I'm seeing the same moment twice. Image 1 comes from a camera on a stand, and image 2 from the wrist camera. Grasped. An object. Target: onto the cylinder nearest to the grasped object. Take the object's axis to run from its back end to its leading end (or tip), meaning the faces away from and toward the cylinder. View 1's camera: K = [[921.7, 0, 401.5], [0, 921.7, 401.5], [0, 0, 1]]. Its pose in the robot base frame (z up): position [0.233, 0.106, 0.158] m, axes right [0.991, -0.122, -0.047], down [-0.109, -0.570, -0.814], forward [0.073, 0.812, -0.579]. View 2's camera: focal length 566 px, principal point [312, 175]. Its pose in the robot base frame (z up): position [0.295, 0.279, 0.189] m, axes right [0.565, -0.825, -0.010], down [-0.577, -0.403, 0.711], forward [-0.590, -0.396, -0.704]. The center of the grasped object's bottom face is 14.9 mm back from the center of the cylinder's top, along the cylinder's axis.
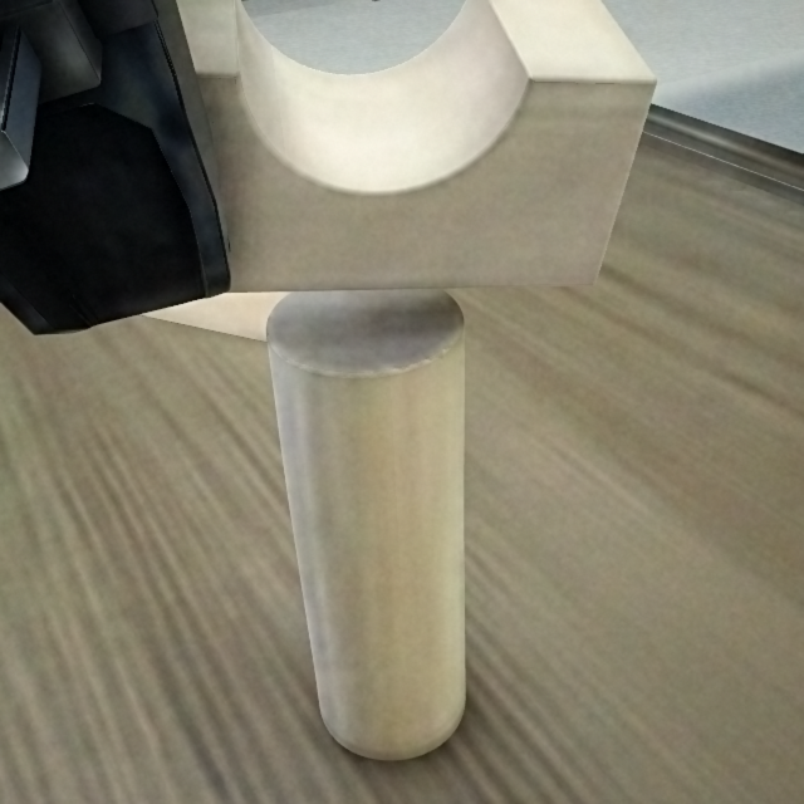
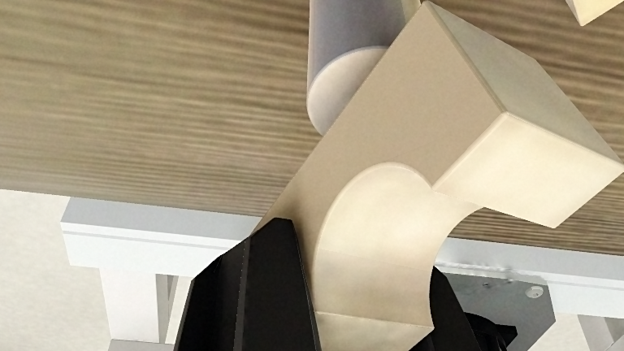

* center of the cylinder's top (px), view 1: [364, 315]
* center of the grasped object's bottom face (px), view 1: [354, 224]
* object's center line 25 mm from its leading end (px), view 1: [368, 50]
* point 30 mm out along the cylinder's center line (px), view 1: [347, 114]
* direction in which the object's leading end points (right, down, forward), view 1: [-0.10, 0.69, 0.71]
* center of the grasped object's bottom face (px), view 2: [381, 154]
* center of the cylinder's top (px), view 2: [374, 106]
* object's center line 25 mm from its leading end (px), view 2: [425, 252]
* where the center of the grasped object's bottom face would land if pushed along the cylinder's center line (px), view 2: [375, 108]
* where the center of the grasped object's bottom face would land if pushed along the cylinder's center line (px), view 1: [362, 317]
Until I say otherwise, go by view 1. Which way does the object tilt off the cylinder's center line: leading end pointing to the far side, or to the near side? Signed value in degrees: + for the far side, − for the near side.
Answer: 11
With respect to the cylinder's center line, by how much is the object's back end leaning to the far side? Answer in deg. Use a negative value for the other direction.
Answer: -11
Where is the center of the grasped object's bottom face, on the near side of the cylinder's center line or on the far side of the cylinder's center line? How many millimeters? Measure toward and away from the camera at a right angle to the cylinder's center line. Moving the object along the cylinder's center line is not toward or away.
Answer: near side, 0.6 mm
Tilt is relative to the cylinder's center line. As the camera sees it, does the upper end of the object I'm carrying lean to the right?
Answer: Yes
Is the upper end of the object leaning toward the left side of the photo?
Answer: No
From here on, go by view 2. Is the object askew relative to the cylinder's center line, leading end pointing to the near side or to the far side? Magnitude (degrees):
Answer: near side, 3°
